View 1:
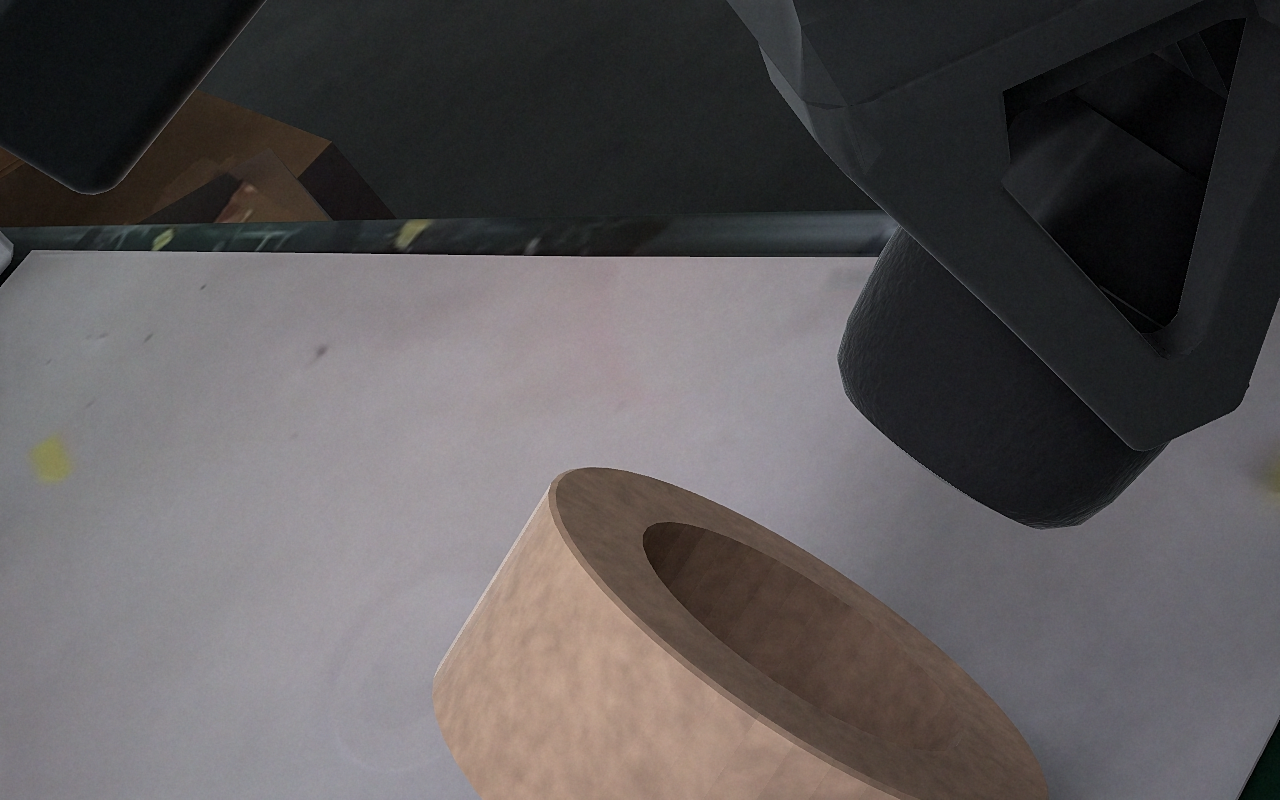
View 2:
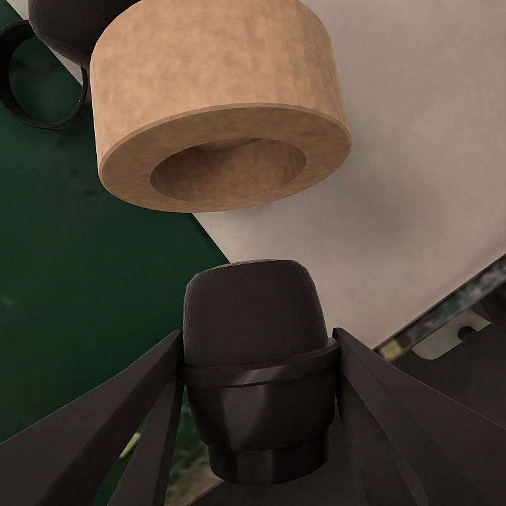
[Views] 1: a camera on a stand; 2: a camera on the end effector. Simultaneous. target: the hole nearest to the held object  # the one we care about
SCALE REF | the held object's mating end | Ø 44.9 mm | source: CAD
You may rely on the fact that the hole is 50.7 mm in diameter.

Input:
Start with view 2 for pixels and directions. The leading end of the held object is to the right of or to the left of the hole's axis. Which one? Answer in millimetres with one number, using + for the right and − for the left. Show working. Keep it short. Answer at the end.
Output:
Leading end at [245, 262], hole at [229, 176]
Gap along the axis ≈ 28.6 mm
Pushed straight in, it lands at [233, 180]
Its miss has a component of 2.6 px to the right
Scale that way ≈ 2.97 px/mm
Offset = 2.6 / 2.97 = 0.9 mm
Answer: 0.9
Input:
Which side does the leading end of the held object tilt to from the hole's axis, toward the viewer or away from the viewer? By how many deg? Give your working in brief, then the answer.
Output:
If it were straight, the held object would be seen about 83° from end-on
It's seen about 84° from end-on
Its rear end leans 84 - 83 = 1° away from the viewer, so its leading end points toward the viewer
Answer: toward, 1 degree
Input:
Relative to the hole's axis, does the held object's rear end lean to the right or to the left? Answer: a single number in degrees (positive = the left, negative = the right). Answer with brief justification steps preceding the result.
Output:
Leading end at [245, 262]
50 mm back along its center line: [266, 421]
If it were straight, that would be at [269, 422]
The difference has a component of 2.9 px to the left
At about 3.23 px/mm, that's 2.9 / 3.23 = 0.9 mm
Its rear end leans asin(0.9 / 50) = 1° that way, so its leading end points to the right
Answer: 1
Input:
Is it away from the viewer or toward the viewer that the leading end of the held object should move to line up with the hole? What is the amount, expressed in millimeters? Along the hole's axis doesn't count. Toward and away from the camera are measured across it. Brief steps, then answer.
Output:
View 2: leading end at [245, 262], hole at [229, 176]
View 1: leading end at [937, 466], hole at [802, 631]
Let g be the gap along the axis, d the offset away from view 2's camera, and s the offset to the right in view 2
s ≈ 0.9 mm
In view 2 it looks 28.1 mm out along the axis: 0.93 g + 0.37 d = 28.1
In view 1 it looks 2.7 mm across the axis (right is positive): 0.8 d - 0.59 s = 2.7
Solving: g = 28.6 mm, d = 4.0 mm
Answer: toward, 4.0 mm
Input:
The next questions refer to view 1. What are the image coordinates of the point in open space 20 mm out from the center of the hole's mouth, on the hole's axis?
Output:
[882, 511]
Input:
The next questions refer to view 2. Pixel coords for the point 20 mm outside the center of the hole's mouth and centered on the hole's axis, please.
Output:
[238, 235]
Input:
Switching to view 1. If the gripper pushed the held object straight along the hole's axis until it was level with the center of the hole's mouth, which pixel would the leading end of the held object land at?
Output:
[823, 637]
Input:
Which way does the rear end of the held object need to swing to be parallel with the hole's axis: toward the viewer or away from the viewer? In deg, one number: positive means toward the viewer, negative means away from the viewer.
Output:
0
